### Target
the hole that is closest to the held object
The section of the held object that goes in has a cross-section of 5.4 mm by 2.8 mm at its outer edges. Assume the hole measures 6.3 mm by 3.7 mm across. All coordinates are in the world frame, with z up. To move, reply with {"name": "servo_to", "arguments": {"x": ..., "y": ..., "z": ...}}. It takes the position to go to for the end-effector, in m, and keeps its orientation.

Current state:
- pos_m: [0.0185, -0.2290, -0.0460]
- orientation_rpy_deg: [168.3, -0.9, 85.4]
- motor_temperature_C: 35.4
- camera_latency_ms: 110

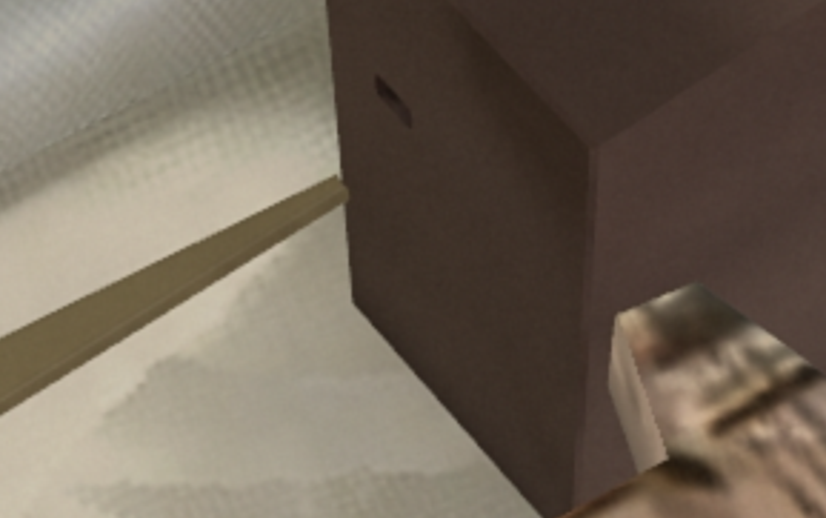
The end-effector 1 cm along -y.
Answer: {"name": "servo_to", "arguments": {"x": 0.0185, "y": -0.2390, "z": -0.0460}}
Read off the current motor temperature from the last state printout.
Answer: 35.4 C
